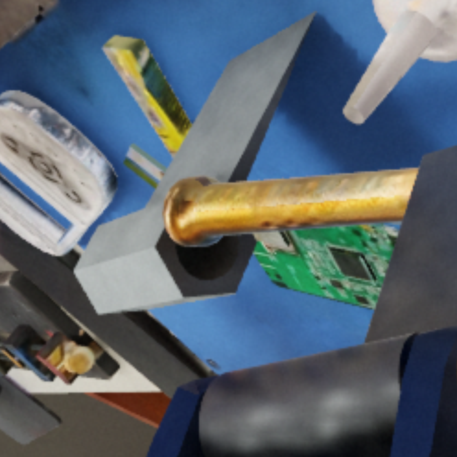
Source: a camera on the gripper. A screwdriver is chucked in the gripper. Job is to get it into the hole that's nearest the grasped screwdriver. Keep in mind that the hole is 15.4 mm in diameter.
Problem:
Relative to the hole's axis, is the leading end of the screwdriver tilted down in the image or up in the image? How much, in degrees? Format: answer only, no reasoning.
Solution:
9 deg up
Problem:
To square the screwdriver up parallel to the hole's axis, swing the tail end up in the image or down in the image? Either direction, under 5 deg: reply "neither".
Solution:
Up
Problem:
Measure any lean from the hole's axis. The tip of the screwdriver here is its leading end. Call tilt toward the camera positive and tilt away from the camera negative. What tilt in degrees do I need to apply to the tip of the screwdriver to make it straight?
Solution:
-13°
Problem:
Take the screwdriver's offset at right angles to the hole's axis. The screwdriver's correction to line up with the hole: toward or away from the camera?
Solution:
Away
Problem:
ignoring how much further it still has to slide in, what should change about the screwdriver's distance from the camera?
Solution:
make it farther
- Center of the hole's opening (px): (208, 244)
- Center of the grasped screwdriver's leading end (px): (186, 212)
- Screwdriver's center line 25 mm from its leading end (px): (266, 205)
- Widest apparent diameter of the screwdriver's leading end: 70 px
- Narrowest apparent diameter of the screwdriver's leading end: 53 px
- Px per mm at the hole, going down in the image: 4.5
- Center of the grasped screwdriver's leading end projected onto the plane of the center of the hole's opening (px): (178, 214)
